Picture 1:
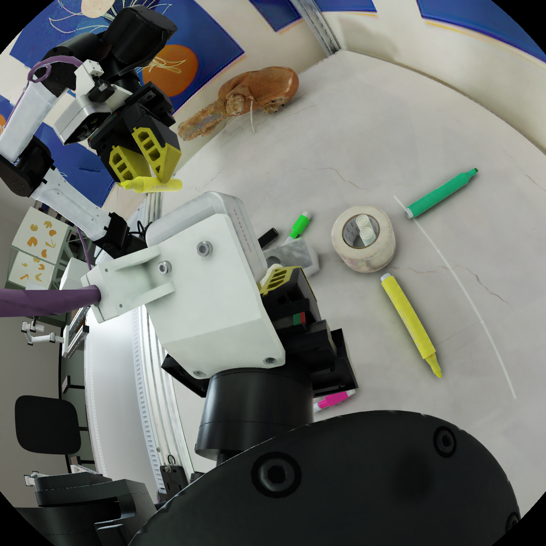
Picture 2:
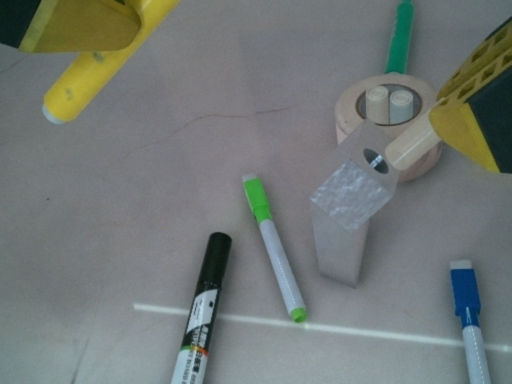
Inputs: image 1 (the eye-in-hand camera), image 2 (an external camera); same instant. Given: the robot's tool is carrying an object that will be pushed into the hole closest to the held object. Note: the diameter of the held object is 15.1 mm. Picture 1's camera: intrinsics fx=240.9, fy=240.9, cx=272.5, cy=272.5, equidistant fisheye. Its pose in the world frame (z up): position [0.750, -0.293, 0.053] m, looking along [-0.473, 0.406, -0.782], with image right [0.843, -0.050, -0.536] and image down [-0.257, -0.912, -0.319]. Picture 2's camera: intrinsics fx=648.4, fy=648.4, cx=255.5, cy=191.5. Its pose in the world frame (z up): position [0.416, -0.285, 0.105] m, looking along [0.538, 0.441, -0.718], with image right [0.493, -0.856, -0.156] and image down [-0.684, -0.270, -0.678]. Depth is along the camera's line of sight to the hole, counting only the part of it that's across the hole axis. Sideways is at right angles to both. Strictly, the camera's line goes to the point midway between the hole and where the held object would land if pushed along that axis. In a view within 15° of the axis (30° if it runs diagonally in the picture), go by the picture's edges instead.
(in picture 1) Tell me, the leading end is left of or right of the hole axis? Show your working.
Leading end at (276, 271), hole at (272, 264)
Gap along the axis ≈ 7.7 mm
Pushed straight in, it lands at (276, 269)
Its miss has a component of 4.2 px right
Scale that way ≈ 0.99 px/mm
Offset = 4.2 / 0.99 = 4.2 mm
Answer: right
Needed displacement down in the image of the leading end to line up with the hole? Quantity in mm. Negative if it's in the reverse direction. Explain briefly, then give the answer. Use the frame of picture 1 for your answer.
Leading end at (276, 271), hole at (272, 264)
Gap along the axis ≈ 7.7 mm
Pushed straight in, it lands at (276, 269)
Its miss has a component of 5.3 px down in the image
Scale that way ≈ 0.98 px/mm
Offset = 5.3 / 0.98 = 5.4 mm
Answer: -5.4
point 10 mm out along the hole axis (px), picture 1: (272, 266)
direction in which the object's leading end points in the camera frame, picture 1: [0.20, -0.23, 0.95]
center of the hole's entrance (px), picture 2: (376, 161)
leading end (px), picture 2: (396, 158)
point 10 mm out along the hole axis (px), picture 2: (389, 148)
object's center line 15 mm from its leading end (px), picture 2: (415, 141)
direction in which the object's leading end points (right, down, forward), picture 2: [-0.49, 0.52, 0.70]
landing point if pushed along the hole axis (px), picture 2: (386, 167)
